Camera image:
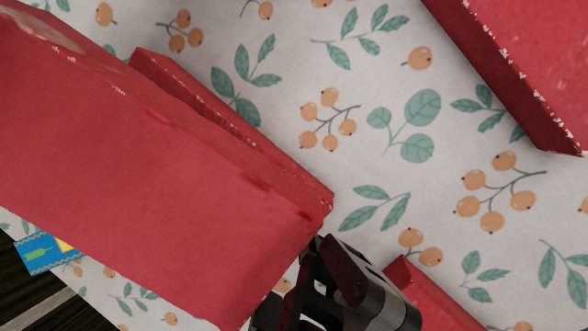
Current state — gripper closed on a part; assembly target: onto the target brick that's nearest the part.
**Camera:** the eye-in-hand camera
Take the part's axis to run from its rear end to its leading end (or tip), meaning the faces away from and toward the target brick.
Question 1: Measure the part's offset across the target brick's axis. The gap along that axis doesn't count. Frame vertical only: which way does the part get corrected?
Toward the bottom
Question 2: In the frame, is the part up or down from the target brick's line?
It's up from the line in the frame.
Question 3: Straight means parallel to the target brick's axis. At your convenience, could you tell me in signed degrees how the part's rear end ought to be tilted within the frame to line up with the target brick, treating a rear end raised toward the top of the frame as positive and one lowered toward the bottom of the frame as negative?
+7°
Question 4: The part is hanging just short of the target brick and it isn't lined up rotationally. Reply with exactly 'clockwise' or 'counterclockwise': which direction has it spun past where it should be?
counterclockwise
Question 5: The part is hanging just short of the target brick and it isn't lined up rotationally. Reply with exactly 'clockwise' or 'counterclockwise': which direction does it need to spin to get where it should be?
clockwise
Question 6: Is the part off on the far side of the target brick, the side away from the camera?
Yes
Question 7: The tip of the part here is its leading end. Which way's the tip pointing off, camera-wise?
Away from the camera.
